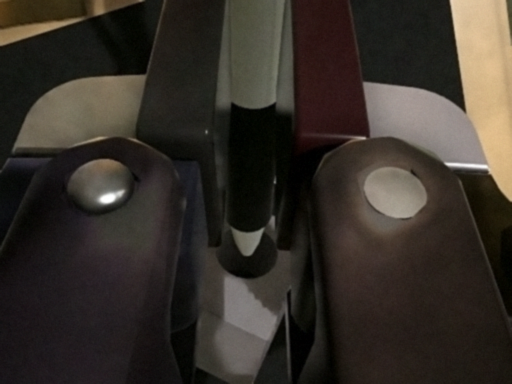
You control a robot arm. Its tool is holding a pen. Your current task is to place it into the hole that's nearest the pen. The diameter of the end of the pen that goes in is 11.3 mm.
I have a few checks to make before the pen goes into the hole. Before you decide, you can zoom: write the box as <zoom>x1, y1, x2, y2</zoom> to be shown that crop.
<zoom>130, 140, 340, 350</zoom>
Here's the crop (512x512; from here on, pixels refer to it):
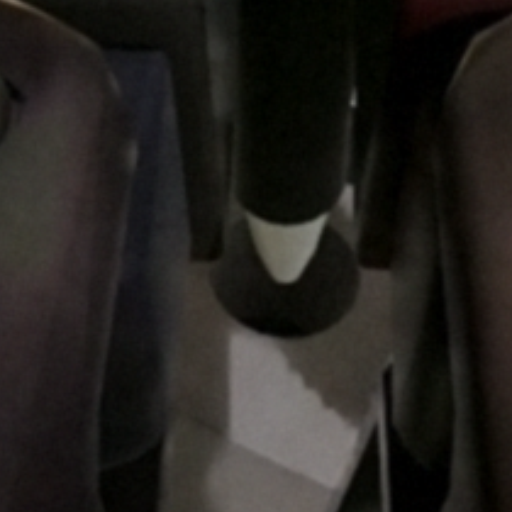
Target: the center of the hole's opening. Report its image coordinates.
[285, 271]
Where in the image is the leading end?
[285, 268]
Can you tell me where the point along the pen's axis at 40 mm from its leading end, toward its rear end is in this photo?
[292, 21]
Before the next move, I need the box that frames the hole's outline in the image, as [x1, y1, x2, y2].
[208, 210, 360, 338]
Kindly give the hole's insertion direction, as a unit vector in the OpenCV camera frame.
[-0.12, 0.66, 0.74]
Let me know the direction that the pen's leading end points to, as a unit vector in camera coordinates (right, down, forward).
[-0.03, 0.60, 0.80]
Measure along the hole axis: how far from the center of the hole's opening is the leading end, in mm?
1 mm
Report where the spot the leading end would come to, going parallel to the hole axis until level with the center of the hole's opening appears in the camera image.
[284, 273]
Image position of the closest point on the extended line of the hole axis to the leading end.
[286, 266]
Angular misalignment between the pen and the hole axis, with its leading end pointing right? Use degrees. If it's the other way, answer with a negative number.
5
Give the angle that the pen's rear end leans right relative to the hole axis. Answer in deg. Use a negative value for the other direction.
-5
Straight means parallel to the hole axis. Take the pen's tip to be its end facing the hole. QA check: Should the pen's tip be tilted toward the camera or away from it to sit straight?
The tip should be tilted 5° toward the camera.
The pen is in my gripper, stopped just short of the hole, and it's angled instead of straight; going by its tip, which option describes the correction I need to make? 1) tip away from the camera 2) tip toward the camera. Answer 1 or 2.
2
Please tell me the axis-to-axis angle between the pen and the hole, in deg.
7°
